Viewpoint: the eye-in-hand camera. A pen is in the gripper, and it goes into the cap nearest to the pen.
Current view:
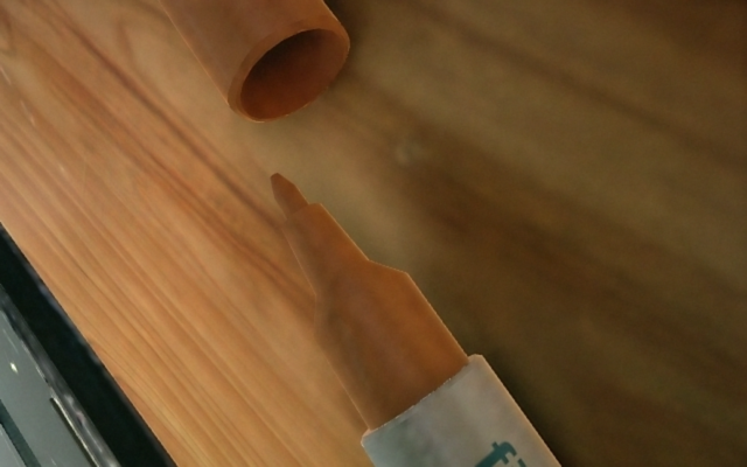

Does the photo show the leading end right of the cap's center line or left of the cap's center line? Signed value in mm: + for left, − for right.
6.8
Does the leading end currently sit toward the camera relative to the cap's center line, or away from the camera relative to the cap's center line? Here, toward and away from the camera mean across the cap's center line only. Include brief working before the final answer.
Leading end at (274, 176), cap at (294, 77)
Gap along the axis ≈ 5.0 mm
Pushed straight in, it lands at (247, 136)
Its miss has a component of 22.4 px away from the camera
Scale that way ≈ 5.54 px/mm
Offset = 22.4 / 5.54 = 4.0 mm
Answer: away
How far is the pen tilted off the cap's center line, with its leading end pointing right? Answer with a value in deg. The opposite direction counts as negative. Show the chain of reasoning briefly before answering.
Leading end at (274, 176)
20 mm back along its center line: (393, 353)
If it were straight, that would be at (394, 353)
The difference has a component of 1.1 px left
At about 11.49 px/mm, that's 1.1 / 11.49 = 0.1 mm
Its rear end leans asin(0.1 / 20) = 0° that way
Answer: 0
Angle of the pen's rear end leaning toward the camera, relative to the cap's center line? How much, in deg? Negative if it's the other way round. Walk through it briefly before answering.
Leading end at (274, 176)
20 mm back along its center line: (393, 353)
If it were straight, that would be at (394, 353)
The difference has a component of 0.4 px toward the camera
At about 0.88 px/mm, that's 0.4 / 0.88 = 0.5 mm
Its rear end leans asin(0.5 / 20) = 1° that way, so its leading end points away from the camera
Answer: 1
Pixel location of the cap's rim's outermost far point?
(307, 103)
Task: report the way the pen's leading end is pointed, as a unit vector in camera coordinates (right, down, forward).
[-0.56, -0.80, 0.23]
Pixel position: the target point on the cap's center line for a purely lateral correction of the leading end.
(324, 119)
